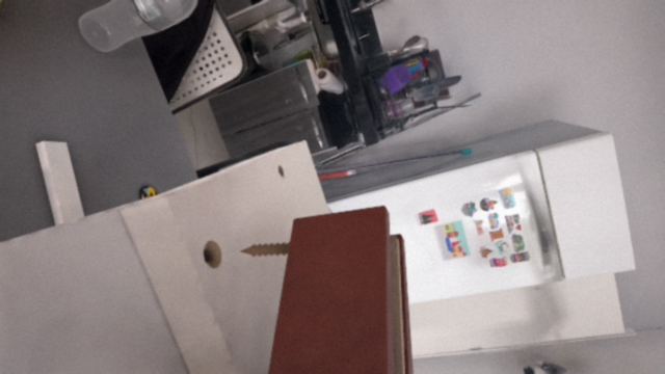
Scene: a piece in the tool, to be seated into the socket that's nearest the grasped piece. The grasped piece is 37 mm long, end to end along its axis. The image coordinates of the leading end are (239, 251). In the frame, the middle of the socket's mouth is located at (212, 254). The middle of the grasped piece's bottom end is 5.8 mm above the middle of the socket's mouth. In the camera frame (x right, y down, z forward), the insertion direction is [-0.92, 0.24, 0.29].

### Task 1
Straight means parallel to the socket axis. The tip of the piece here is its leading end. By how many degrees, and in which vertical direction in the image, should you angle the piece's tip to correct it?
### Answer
8° down
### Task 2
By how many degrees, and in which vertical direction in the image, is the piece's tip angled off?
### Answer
8° up
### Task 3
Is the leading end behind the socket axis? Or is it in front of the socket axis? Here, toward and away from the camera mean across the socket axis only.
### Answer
behind
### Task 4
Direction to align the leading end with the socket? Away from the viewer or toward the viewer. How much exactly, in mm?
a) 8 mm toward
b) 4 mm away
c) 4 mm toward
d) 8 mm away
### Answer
c
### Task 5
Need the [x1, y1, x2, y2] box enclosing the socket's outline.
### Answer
[204, 242, 220, 266]
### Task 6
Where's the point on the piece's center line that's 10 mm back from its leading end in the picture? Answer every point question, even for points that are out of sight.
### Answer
(271, 249)
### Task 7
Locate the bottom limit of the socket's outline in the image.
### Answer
(215, 266)
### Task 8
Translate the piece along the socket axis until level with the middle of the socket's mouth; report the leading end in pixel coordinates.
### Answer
(221, 255)
